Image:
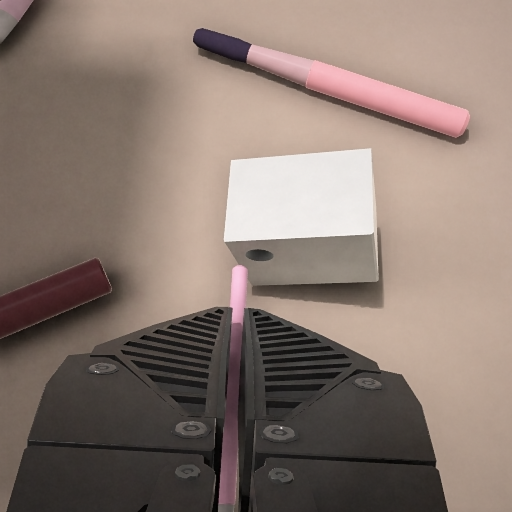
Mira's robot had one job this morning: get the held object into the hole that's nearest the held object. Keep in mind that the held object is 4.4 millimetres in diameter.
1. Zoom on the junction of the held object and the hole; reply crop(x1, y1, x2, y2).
crop(150, 220, 320, 390)
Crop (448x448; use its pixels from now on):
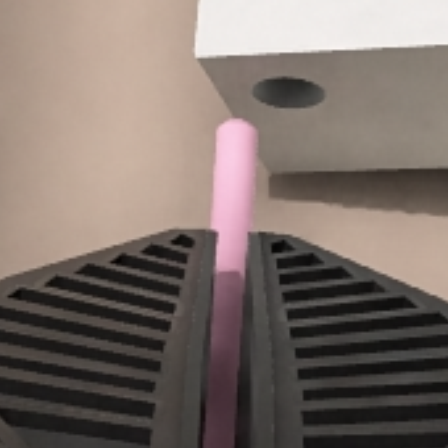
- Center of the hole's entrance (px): (288, 93)
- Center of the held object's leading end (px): (237, 124)
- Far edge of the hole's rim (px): (286, 108)
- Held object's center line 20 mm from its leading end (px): (227, 301)
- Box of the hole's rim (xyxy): [251, 77, 325, 108]
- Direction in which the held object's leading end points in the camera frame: [0.04, -0.91, 0.42]
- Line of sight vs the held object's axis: 66 degrees
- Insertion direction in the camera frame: [0.06, -0.91, 0.41]
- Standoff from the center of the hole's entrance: 5.2 mm
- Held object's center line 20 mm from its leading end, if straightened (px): (224, 301)
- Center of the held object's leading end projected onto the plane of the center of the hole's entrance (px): (241, 81)
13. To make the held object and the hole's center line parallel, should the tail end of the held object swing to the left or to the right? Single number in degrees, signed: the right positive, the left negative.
-1
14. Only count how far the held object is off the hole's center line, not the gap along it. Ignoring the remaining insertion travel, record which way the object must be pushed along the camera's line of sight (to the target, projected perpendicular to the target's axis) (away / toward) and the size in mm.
Away, 2.4 mm
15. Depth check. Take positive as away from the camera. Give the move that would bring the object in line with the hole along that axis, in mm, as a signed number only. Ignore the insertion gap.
+2.4
